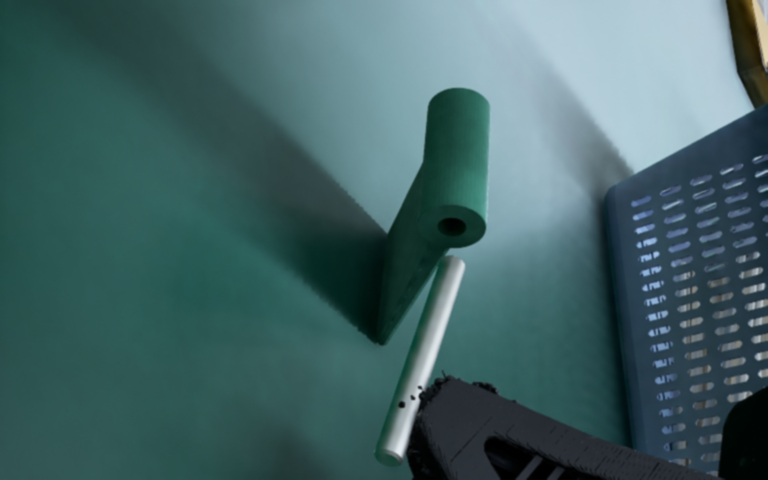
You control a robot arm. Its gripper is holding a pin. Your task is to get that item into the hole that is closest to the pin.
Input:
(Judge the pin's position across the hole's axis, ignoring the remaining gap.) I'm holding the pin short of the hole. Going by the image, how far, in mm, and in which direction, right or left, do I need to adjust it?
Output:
0.8 mm, left
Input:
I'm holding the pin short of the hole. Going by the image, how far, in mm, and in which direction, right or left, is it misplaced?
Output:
0.8 mm, right
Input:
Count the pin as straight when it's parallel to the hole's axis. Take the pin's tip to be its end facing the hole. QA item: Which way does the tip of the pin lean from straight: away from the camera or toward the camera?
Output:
The tip leans 3° away from the camera.
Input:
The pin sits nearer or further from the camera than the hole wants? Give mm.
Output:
Further, 4.0 mm.
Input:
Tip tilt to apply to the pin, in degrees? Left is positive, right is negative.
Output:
+11°
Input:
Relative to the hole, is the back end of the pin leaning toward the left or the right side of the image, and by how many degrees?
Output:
Toward the left side, 11 degrees
